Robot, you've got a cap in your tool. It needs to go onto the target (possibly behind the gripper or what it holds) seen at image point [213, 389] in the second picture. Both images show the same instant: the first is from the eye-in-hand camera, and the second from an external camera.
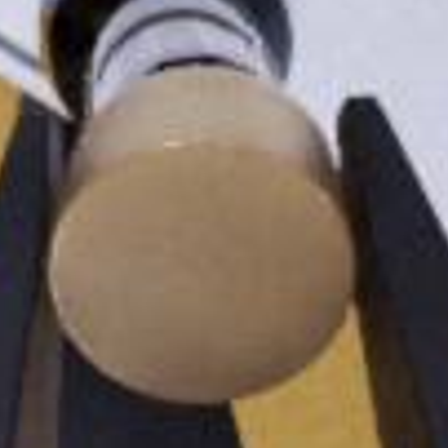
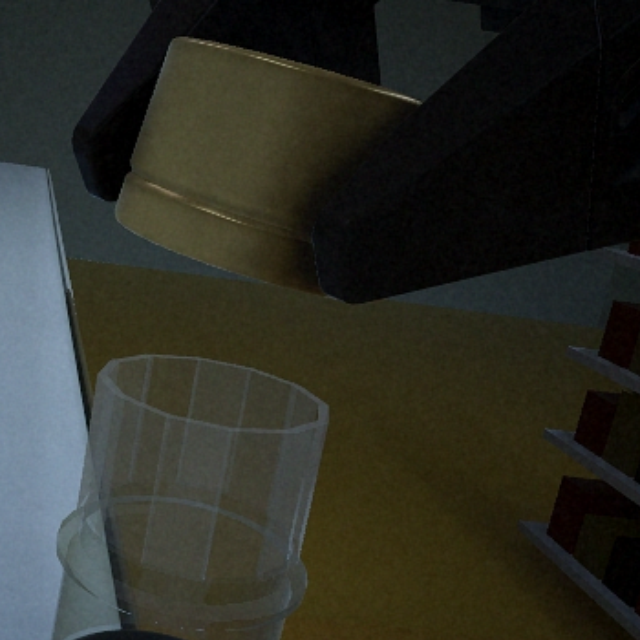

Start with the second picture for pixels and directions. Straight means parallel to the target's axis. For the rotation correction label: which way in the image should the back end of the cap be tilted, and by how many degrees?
Left, 7°

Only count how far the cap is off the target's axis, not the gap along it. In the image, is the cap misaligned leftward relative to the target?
No

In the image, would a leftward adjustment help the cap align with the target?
Yes
